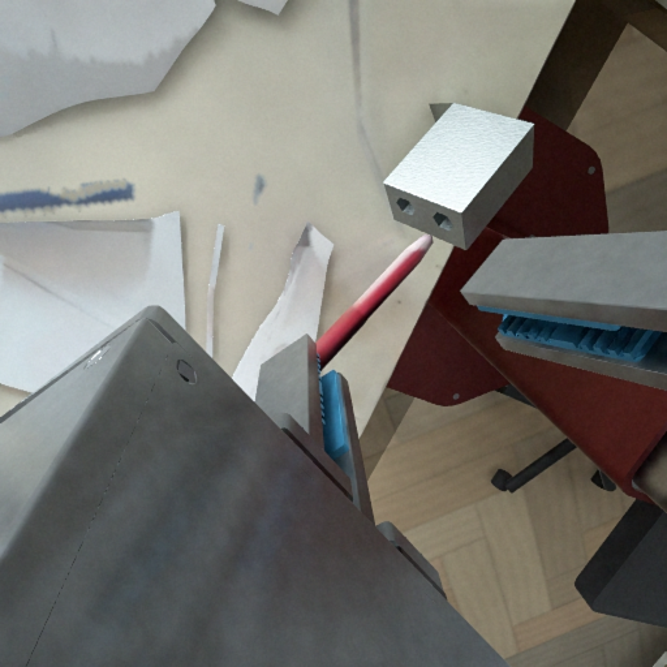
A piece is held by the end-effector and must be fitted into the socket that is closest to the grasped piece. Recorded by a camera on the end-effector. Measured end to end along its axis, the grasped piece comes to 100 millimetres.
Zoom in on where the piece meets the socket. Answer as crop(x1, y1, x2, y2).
crop(350, 180, 490, 320)
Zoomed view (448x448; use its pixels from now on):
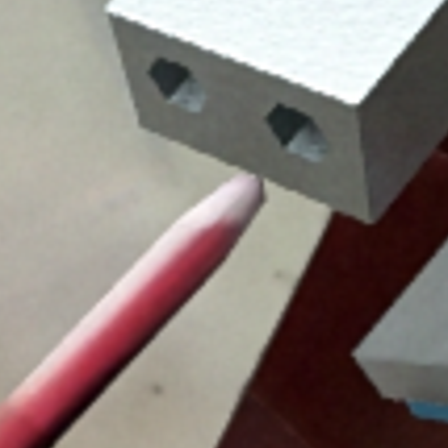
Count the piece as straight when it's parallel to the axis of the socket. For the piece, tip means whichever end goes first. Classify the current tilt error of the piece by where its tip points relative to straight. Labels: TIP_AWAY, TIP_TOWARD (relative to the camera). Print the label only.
TIP_AWAY
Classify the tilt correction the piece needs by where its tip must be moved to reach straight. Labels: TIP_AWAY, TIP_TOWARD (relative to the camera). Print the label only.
TIP_TOWARD
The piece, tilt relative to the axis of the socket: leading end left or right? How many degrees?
Right, 3 degrees
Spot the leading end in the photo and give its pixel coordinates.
(262, 177)
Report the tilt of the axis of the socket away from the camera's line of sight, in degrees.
60 degrees
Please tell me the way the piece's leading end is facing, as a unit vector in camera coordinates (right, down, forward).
[0.65, -0.69, 0.31]
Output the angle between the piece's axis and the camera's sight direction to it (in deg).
57 degrees
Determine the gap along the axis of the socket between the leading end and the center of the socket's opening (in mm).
9 mm
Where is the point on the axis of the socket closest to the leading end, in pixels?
(260, 177)
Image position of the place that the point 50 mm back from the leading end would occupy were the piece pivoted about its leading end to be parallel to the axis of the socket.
(38, 445)
